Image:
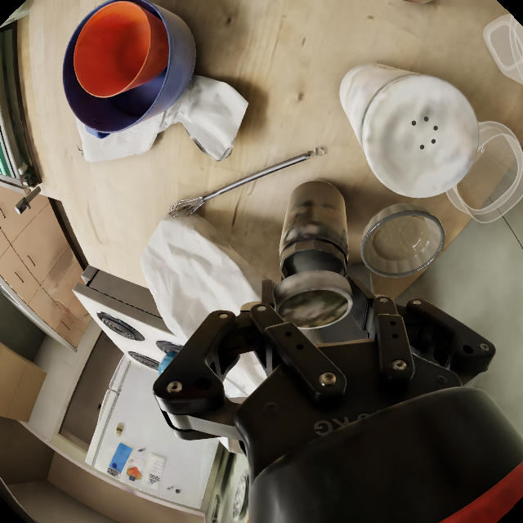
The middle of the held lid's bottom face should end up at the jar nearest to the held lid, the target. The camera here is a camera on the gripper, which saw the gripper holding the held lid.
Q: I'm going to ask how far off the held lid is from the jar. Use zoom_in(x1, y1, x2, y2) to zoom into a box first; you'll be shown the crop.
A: zoom_in(260, 210, 390, 340)
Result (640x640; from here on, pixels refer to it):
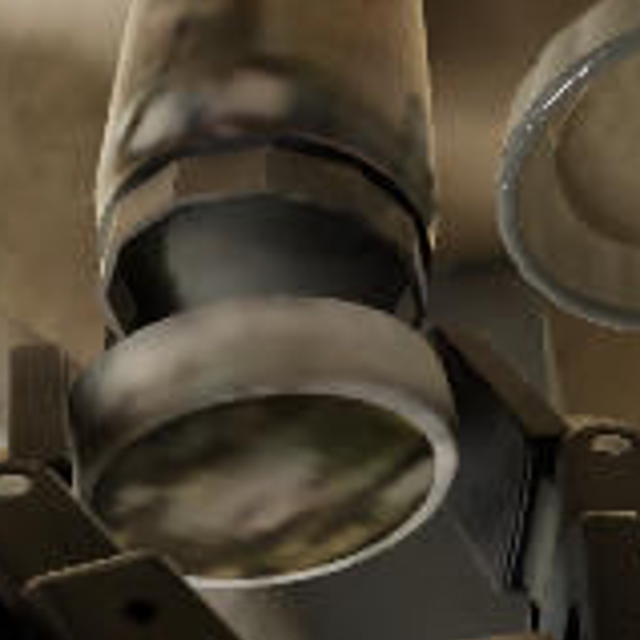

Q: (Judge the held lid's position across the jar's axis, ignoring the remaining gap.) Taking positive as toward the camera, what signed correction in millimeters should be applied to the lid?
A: +2 mm

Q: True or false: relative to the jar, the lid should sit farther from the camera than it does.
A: False

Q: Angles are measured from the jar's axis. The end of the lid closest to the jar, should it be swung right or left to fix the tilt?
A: It should be swung right.

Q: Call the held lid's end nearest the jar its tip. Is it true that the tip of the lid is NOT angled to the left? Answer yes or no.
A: no

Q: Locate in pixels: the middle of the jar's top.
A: (260, 306)

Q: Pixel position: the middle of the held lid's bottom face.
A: (253, 423)

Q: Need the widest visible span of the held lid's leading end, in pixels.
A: 392 px

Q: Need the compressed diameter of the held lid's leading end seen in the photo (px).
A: 227 px

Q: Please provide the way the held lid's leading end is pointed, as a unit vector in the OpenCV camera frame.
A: [0.01, -0.73, 0.68]

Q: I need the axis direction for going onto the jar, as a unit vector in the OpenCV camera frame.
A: [0.20, -0.73, 0.65]

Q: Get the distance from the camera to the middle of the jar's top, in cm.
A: 17.5 cm

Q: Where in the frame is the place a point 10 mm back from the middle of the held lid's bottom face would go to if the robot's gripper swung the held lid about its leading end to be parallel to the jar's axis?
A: (248, 485)

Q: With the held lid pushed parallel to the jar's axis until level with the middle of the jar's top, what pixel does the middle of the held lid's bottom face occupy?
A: (263, 314)
